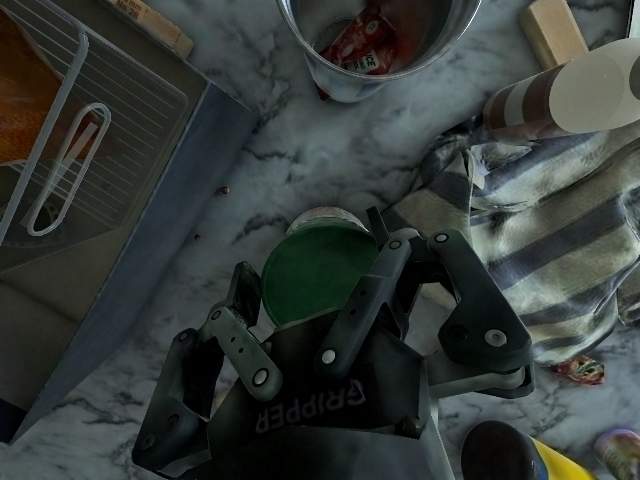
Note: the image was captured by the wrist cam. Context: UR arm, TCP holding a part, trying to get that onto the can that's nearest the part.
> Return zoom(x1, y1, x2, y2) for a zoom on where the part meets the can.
zoom(230, 160, 440, 370)
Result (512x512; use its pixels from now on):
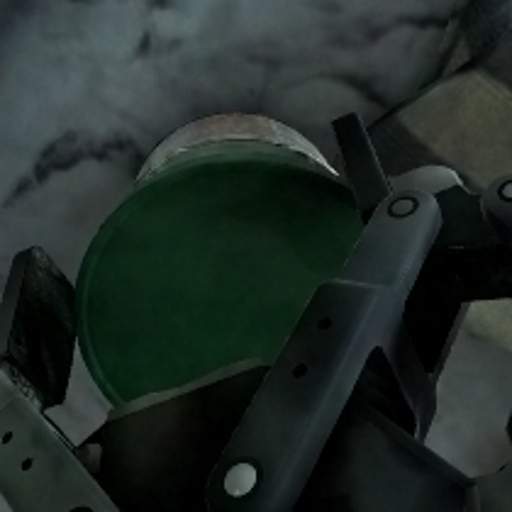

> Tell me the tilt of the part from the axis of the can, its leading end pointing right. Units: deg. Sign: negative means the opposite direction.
4

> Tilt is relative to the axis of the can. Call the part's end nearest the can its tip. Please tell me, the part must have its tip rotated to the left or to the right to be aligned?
To the left.

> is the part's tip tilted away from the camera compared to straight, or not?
no

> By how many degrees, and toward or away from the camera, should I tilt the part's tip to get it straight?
7 degrees, away from the camera.

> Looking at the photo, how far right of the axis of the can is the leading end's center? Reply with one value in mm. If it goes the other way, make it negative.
0.6
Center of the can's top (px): [240, 272]
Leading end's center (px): [246, 312]
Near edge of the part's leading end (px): [228, 151]
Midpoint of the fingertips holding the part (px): [192, 189]
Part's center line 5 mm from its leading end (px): [246, 322]
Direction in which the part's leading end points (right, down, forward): [0.06, -0.36, 0.93]
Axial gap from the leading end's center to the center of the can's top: 29.5 mm
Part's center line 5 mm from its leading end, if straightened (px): [247, 320]
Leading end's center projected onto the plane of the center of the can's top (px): [242, 275]
